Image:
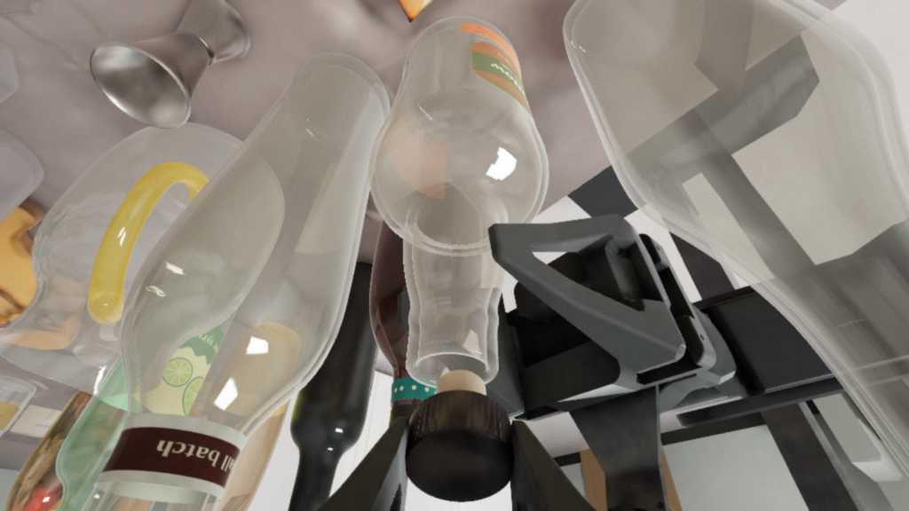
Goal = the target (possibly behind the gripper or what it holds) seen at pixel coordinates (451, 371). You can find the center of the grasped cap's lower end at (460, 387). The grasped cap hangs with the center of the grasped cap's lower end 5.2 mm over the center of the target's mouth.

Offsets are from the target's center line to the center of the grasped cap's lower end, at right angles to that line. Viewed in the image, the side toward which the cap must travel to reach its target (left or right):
Left
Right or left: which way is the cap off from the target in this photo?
It's off to the right.
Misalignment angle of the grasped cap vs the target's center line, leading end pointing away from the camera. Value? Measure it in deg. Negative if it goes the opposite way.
23
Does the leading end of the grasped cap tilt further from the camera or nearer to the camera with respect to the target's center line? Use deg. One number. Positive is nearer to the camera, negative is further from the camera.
-23
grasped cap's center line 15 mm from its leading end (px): (460, 427)
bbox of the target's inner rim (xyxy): [416, 354, 487, 385]
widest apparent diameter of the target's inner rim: 71 px
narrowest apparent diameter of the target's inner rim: 31 px
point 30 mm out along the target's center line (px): (448, 476)
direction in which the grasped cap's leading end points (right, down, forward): [0.03, -0.42, 0.91]
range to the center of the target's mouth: 12.8 cm
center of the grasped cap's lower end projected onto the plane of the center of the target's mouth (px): (461, 371)
